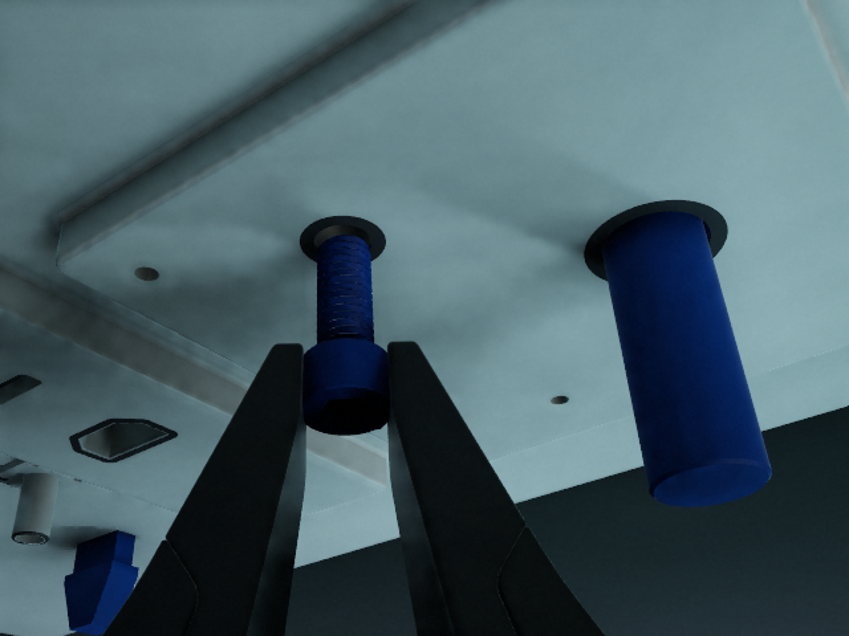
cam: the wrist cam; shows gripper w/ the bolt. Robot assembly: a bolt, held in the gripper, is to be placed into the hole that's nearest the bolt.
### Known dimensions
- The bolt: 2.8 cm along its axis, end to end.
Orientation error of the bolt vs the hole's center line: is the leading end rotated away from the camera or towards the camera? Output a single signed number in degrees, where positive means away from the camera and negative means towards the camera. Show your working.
If it were straight, the bolt would be seen about 53° from end-on
It's seen about 49° from end-on
Its rear end leans 53 - 49 = 4° towards the camera, so its leading end points away from the camera
Answer: 4
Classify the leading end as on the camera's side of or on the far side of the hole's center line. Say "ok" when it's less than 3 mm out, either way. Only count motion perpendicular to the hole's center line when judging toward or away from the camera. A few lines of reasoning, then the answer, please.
Leading end at (343, 252), hole at (342, 242)
Gap along the axis ≈ 1.7 mm
Pushed straight in, it lands at (343, 243)
Its miss has a component of 0.7 px away from the camera
Scale that way ≈ 3.98 px/mm
Offset = 0.7 / 3.98 = 0.2 mm
Answer: ok
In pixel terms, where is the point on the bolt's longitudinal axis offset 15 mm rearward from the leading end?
(345, 332)
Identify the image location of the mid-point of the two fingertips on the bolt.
(354, 354)
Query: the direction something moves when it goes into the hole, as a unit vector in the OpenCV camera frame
[-0.05, -0.84, 0.54]
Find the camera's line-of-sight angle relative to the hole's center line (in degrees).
53
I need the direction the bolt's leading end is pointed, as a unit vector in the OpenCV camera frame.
[-0.07, -0.80, 0.60]
